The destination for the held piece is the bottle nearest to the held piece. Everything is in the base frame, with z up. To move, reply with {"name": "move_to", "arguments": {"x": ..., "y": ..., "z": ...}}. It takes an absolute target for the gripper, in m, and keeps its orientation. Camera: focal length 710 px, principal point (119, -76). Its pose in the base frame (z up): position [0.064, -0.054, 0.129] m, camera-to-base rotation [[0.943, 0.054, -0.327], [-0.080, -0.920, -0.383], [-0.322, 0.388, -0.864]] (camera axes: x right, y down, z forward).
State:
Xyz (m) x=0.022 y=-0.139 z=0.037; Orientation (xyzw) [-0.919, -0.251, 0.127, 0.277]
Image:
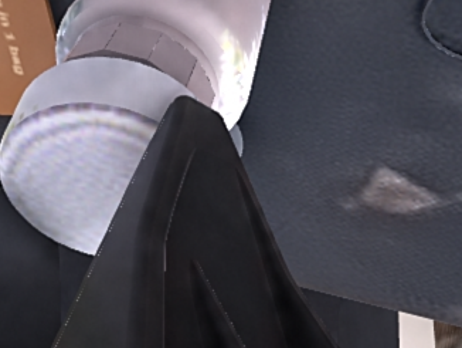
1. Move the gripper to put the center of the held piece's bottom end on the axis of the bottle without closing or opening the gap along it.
{"name": "move_to", "arguments": {"x": 0.022, "y": -0.139, "z": 0.037}}
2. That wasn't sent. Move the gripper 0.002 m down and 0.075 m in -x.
{"name": "move_to", "arguments": {"x": -0.053, "y": -0.139, "z": 0.035}}
